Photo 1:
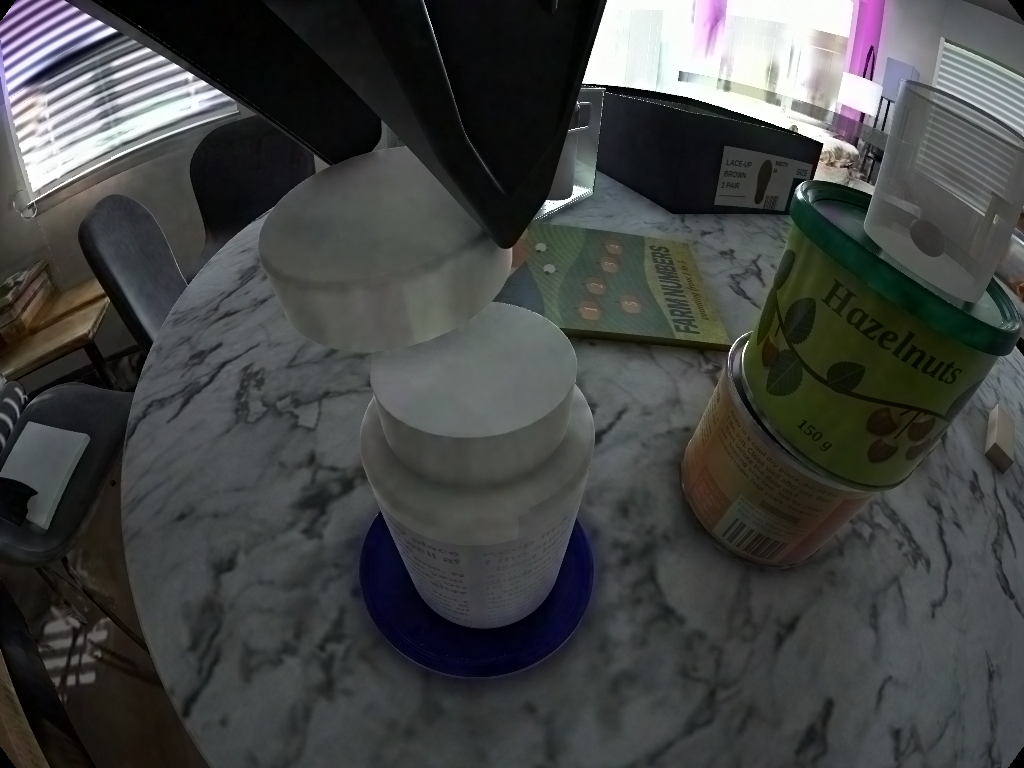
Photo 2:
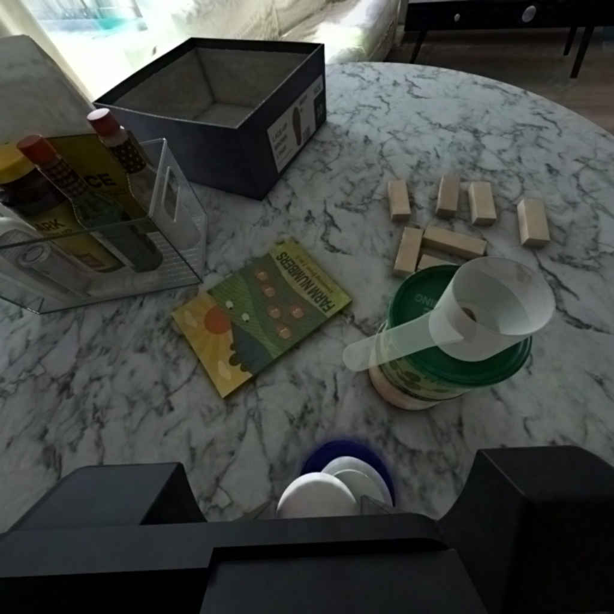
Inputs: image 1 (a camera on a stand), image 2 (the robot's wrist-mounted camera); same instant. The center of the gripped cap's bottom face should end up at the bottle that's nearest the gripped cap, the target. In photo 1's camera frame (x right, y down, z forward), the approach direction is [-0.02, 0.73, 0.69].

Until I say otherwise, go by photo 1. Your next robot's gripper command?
Swing the gripped cap's back end 3° to the right and 11° away from the viewer, pivoting on its leading end. Move the gripped cap 13.5 mm to the right and 14.2 mm toward the viewer. Then slide it straight on.
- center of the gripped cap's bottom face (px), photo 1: (394,262)
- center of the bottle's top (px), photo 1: (473,356)
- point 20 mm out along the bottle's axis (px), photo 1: (469,263)
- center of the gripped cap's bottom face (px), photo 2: (317,521)
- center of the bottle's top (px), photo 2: (352,511)
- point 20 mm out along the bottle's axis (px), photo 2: (354,518)
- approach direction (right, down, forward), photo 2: [0.11, 0.47, 0.87]
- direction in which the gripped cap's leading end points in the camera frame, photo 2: [-0.02, 0.33, 0.94]
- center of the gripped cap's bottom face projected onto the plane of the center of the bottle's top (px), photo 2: (319,515)
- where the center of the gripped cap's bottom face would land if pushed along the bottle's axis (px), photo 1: (402,322)
